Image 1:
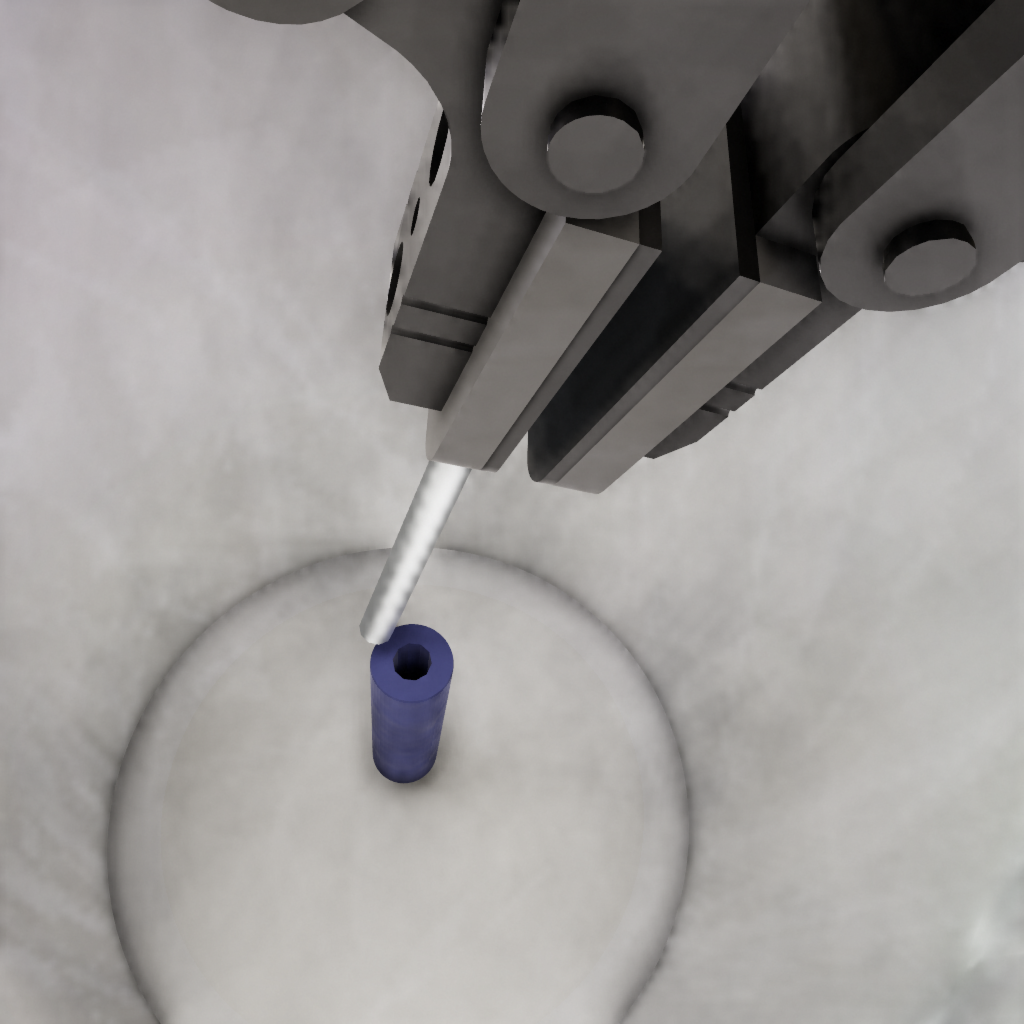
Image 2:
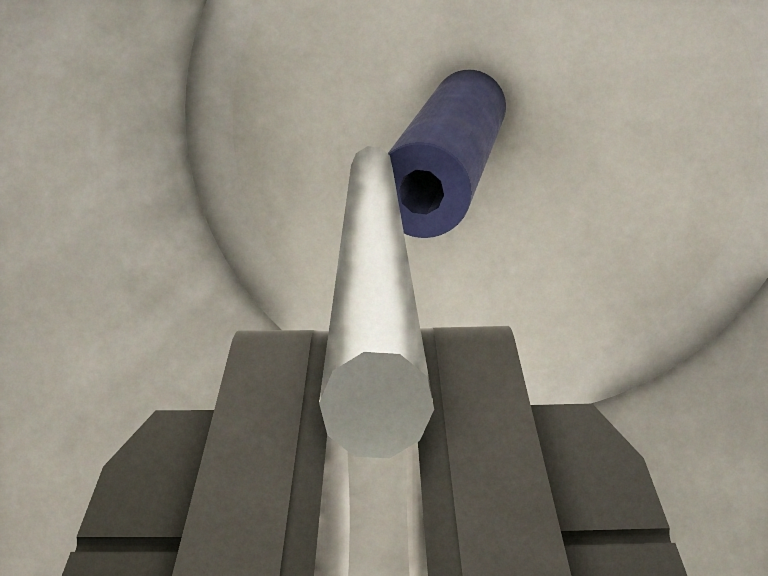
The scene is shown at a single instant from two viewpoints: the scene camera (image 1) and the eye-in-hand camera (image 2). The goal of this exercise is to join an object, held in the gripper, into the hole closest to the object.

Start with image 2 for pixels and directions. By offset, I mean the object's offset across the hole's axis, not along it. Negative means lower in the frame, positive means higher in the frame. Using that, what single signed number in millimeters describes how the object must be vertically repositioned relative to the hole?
-4.2 mm
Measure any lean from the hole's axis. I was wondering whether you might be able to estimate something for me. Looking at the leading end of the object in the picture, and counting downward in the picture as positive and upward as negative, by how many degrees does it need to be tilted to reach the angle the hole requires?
-9°
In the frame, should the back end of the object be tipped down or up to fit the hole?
down
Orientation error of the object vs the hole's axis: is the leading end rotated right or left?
Left
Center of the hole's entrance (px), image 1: (412, 661)
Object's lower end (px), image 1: (376, 629)
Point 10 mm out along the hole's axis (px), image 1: (414, 637)
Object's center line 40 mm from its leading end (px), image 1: (447, 472)
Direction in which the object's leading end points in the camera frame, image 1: [-0.35, 0.63, 0.69]
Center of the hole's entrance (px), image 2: (421, 192)
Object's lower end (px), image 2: (371, 167)
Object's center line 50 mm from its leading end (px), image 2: (374, 253)
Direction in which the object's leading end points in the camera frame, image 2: [-0.02, -0.28, 0.96]
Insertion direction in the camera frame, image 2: [0.22, -0.41, 0.88]
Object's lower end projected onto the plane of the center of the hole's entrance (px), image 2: (376, 160)
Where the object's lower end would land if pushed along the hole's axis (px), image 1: (376, 636)
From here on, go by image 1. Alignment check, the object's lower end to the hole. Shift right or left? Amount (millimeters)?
Right, 6.3 mm
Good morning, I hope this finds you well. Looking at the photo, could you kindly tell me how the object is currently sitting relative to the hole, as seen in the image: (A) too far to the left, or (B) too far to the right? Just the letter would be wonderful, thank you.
A
